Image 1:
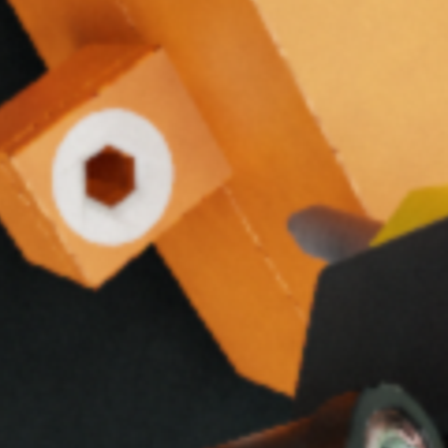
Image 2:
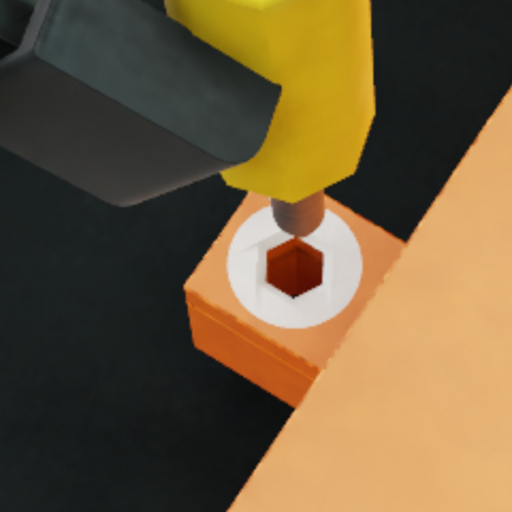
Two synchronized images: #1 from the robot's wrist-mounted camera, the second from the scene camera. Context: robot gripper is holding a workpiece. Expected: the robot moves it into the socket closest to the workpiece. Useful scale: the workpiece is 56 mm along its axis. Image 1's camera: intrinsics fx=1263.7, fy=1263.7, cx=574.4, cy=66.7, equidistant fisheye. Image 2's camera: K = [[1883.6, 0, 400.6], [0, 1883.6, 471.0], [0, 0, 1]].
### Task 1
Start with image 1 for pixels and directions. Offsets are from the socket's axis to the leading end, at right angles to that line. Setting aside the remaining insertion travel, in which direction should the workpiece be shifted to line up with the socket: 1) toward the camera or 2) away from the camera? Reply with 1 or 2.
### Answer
1
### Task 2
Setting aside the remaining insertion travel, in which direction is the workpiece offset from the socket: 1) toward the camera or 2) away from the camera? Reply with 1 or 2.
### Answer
2
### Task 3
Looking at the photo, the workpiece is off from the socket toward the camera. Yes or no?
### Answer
No
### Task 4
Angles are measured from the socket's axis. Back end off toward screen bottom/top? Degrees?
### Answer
Toward screen bottom, 3°
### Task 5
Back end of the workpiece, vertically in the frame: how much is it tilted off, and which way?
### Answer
3°, down
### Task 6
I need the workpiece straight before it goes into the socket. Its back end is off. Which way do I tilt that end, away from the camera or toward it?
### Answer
Away from the camera.
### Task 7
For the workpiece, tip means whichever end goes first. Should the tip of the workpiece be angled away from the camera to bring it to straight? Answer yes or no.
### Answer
no
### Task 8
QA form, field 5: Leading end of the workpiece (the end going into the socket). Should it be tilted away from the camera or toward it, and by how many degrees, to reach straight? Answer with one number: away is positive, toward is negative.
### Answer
-2°
